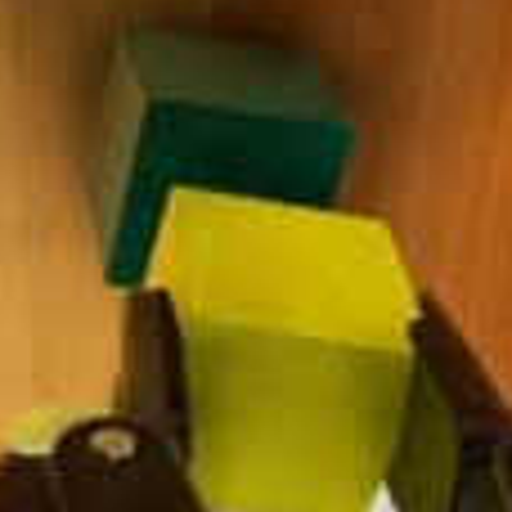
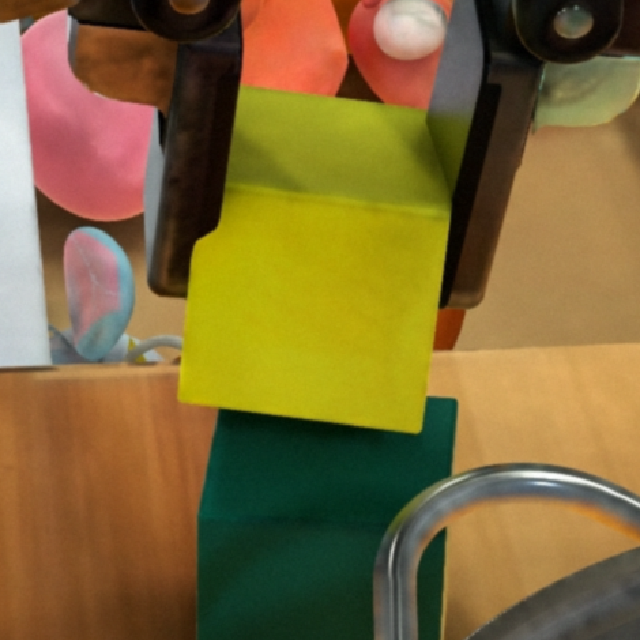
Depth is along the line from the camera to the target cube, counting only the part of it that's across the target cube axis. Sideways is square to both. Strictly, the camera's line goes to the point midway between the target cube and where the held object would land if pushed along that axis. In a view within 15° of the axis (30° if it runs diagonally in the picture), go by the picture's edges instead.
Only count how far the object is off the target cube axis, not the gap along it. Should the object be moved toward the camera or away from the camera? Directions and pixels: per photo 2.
toward the camera
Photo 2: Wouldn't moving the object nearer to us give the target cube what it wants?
Yes
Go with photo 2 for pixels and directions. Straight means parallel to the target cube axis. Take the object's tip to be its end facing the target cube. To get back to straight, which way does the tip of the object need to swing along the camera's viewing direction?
Away from the camera
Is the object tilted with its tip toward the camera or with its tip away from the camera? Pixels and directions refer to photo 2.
It's tilted 4° with its tip toward the camera.
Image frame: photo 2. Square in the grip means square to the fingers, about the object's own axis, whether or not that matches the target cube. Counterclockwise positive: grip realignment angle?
+11°
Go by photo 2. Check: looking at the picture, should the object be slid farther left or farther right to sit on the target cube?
Farther right
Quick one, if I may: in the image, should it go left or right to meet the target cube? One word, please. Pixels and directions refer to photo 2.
right
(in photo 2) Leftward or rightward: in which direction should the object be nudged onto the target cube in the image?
Rightward
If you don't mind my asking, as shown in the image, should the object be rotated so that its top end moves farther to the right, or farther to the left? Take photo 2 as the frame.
Its top end should move 4° farther to the left.
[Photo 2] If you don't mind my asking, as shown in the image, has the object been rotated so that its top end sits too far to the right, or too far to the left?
Its top end sits 4° too far to the right.
